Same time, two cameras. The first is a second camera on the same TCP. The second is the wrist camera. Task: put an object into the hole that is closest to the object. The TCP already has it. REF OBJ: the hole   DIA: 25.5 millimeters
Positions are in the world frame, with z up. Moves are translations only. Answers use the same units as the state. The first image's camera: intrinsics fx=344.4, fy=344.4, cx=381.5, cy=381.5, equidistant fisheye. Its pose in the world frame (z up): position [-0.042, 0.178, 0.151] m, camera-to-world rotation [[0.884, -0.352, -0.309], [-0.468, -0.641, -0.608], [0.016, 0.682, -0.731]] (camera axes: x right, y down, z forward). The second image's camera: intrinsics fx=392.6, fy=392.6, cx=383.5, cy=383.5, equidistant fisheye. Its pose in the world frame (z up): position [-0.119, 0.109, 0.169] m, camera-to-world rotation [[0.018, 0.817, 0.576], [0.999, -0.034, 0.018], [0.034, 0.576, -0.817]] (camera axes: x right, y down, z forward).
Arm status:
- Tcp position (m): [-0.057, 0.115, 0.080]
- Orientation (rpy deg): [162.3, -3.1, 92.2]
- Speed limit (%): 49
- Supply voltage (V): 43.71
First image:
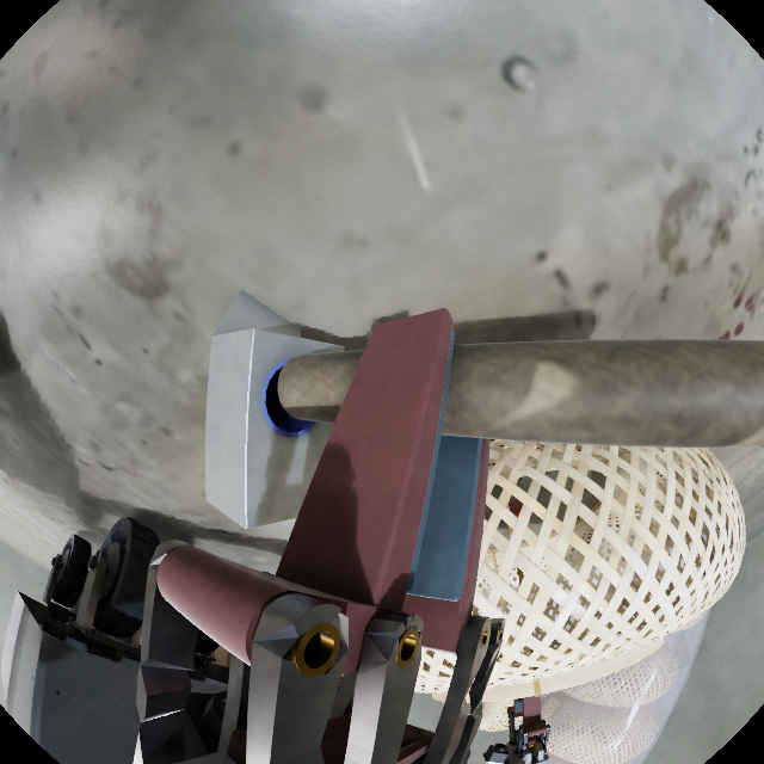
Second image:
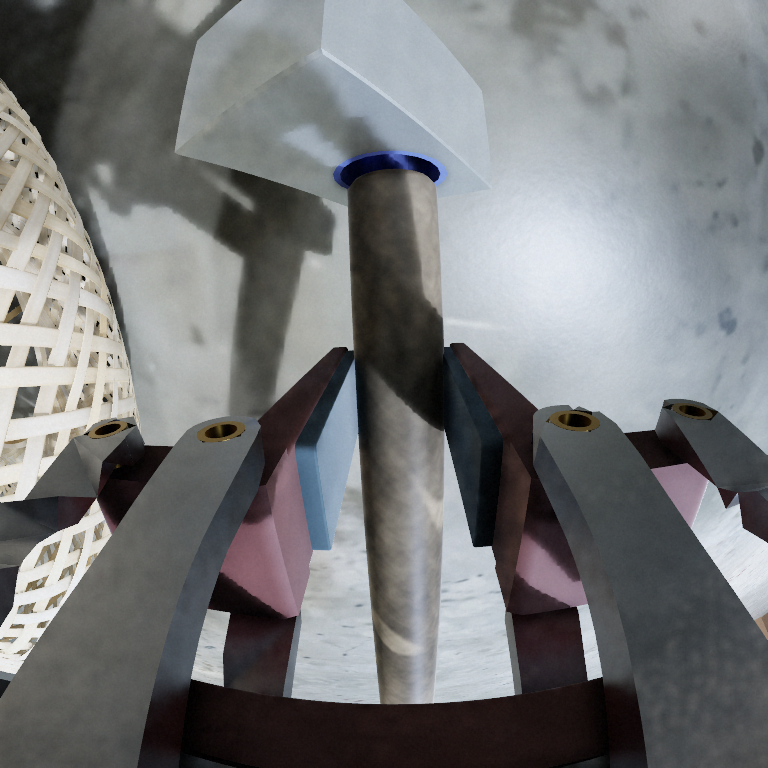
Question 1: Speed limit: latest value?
49%
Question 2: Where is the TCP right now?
[-0.057, 0.115, 0.080]
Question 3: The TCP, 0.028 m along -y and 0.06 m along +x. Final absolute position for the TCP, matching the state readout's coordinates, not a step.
[0.003, 0.087, 0.080]
